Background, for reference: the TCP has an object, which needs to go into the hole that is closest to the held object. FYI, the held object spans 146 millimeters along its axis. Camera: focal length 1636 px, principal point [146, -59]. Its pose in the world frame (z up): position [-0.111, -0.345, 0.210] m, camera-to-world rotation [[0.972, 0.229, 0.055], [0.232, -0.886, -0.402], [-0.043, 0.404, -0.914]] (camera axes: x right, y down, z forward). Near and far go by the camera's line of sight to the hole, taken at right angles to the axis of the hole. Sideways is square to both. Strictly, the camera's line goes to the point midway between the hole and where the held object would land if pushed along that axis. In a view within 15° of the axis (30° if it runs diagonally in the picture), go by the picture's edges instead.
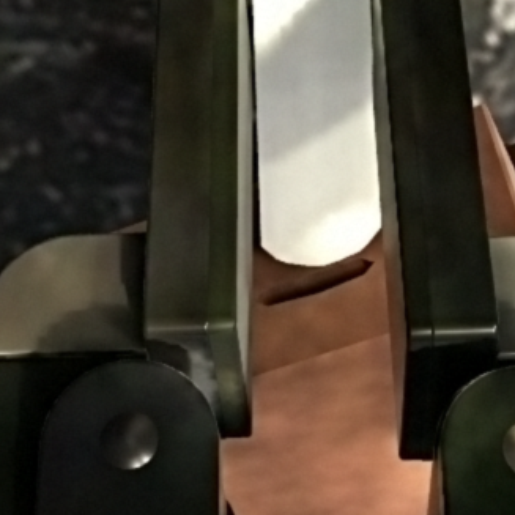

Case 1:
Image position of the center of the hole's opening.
[314, 283]

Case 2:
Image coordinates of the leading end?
[324, 259]

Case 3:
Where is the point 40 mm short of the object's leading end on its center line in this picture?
[305, 57]

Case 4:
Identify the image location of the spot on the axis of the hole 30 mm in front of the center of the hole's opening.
[215, 130]

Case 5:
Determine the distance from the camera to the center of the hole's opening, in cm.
18.5 cm

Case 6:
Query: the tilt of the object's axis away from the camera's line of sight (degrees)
27 degrees

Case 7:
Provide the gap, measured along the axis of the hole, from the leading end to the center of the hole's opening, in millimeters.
0.9 mm

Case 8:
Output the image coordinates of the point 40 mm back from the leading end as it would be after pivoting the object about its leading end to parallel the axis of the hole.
[188, 42]

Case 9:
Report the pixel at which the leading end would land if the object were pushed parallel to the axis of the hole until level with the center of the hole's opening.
[326, 263]

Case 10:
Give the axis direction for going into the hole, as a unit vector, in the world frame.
[0.56, -0.74, -0.36]

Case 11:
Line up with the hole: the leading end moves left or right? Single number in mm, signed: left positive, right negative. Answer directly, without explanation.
+2.4

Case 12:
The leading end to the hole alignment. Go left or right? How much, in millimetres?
left, 2.4 mm

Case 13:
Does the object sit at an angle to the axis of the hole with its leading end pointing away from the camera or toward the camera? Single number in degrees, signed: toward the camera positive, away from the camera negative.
-12

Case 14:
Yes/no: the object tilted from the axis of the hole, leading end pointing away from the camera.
yes

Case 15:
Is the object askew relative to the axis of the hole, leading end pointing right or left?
left

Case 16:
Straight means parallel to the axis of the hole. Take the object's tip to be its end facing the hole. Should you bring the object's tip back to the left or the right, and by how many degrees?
The right, 12°

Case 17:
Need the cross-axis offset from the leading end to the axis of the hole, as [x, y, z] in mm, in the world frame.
[-1.0, -1.7, 1.9]

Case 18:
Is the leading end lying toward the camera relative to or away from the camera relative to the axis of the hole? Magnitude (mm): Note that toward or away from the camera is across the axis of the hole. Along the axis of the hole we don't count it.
away, 1.4 mm

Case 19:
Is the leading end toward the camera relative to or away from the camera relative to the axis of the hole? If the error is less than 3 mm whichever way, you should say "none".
none
